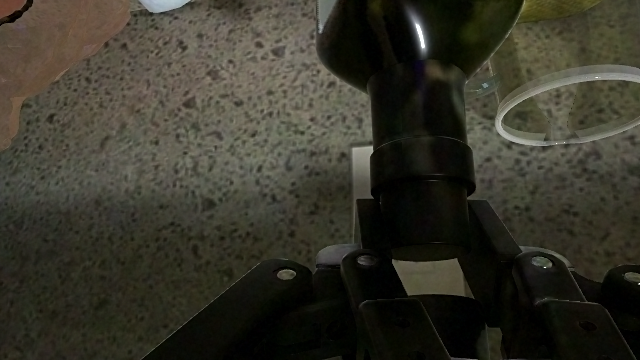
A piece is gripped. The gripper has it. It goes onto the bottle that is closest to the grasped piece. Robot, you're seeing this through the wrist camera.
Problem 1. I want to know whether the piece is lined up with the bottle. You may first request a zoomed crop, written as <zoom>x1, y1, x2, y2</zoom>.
<zoom>370, 200, 530, 360</zoom>
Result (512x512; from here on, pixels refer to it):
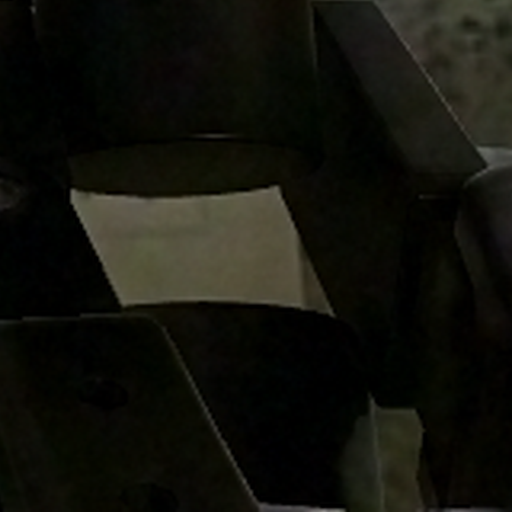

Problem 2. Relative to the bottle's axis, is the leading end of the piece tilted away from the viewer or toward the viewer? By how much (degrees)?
Away, 6°

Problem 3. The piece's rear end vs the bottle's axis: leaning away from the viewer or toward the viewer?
Toward

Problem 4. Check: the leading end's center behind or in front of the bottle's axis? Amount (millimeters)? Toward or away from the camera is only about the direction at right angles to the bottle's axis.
Behind, 5.4 mm

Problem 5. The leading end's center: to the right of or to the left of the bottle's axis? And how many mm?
Left, 0.3 mm

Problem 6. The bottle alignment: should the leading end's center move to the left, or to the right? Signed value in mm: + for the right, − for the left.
0.3

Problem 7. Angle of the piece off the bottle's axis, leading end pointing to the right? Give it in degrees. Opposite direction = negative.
0

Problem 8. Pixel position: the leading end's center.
(186, 338)

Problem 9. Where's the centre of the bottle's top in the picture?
(180, 171)

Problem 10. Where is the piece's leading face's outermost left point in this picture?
(16, 342)

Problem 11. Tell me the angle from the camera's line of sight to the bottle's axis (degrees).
78°

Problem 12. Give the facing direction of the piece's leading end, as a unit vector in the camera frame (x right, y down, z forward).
[0.02, -0.90, 0.43]

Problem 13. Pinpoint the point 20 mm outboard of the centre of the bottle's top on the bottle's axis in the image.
(194, 407)

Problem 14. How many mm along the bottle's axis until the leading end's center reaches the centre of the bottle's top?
13.7 mm

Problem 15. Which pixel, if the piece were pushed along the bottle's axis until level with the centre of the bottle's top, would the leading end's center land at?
(177, 184)
